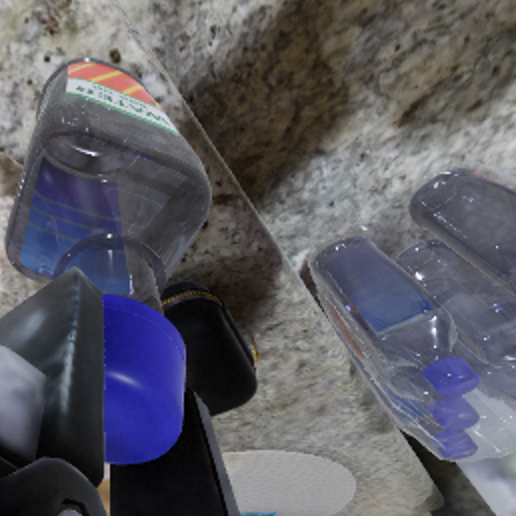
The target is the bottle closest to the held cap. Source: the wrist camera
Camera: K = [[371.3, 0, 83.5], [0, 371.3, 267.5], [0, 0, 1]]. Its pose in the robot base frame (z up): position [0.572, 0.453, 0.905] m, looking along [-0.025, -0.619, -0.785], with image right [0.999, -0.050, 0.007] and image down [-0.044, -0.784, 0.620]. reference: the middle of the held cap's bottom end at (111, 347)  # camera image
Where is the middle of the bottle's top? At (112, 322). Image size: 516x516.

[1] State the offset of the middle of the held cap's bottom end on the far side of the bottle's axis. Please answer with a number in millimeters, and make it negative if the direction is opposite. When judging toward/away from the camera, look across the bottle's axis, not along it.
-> -5.5

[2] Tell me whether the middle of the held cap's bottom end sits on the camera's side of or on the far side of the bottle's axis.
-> Camera's side

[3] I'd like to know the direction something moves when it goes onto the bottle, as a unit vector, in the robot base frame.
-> [0.00, 0.00, -1.00]

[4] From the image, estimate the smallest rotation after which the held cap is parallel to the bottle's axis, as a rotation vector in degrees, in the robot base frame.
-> [1, 14, 0]

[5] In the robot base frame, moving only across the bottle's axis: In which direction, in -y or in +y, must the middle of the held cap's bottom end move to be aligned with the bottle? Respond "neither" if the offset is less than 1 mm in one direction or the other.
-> -y

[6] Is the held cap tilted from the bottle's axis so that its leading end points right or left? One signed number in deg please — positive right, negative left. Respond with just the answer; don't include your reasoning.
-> 14
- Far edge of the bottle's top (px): (115, 355)
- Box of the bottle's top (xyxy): [61, 283, 163, 355]
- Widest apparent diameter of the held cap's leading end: 146 px
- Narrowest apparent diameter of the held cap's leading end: 96 px
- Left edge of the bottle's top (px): (61, 326)
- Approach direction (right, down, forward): [-0.01, -0.62, 0.78]
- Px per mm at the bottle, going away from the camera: 2.8
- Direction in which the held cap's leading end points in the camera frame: [0.23, -0.59, 0.77]
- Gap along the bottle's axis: 12.4 mm
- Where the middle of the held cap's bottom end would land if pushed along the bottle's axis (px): (107, 306)
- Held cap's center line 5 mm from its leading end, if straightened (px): (112, 367)
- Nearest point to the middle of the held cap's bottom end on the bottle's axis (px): (116, 363)
